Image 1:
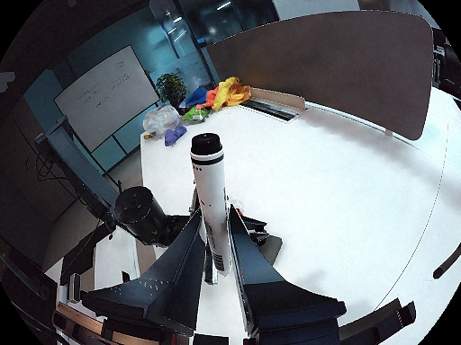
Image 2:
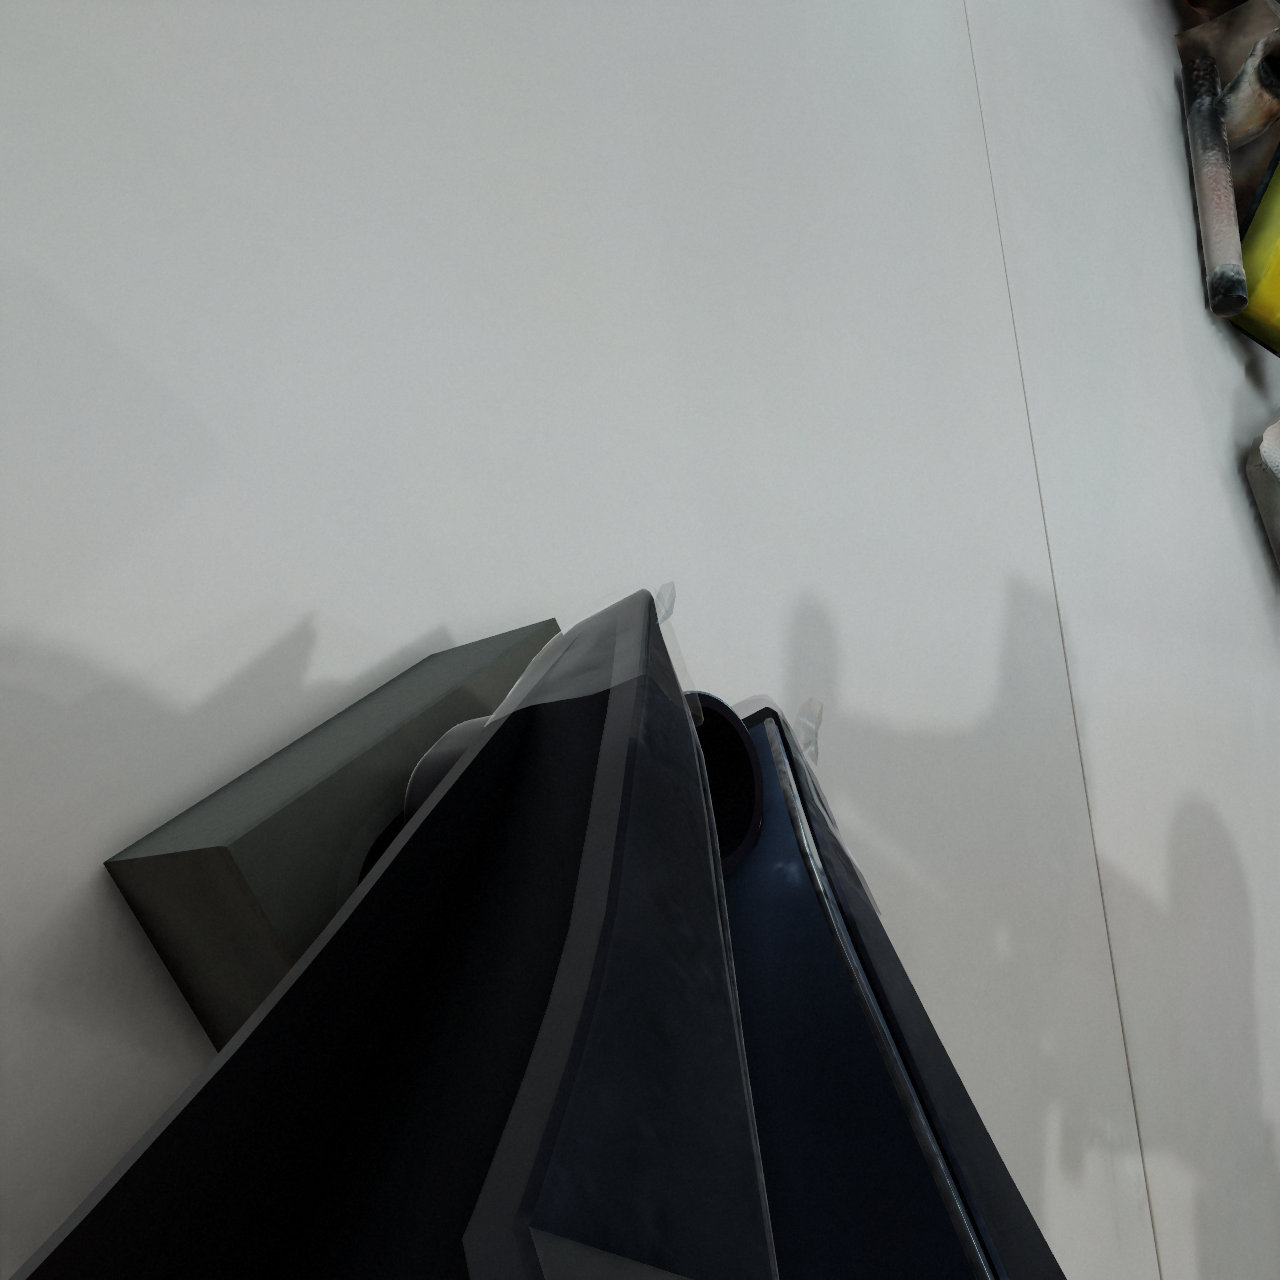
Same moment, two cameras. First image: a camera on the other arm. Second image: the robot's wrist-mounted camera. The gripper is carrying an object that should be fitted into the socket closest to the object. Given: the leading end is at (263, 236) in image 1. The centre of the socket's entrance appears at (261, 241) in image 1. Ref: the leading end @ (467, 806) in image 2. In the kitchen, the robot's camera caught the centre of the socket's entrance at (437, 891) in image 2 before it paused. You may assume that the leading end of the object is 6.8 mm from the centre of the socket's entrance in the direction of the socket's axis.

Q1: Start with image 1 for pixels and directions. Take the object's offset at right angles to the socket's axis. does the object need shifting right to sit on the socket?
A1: no
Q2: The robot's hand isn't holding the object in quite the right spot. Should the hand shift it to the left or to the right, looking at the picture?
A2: It should shift it to the left.
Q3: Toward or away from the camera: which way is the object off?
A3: Away from the camera
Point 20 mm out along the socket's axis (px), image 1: (258, 236)
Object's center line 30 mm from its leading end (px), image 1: (259, 228)
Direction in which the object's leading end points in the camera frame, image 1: [0.35, 0.69, 0.63]
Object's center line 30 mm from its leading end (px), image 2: (703, 774)
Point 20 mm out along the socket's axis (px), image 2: (574, 881)
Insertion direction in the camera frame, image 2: [-0.73, 0.19, 0.66]
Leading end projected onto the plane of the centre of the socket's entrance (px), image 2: (425, 812)
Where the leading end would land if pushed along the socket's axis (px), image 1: (264, 237)
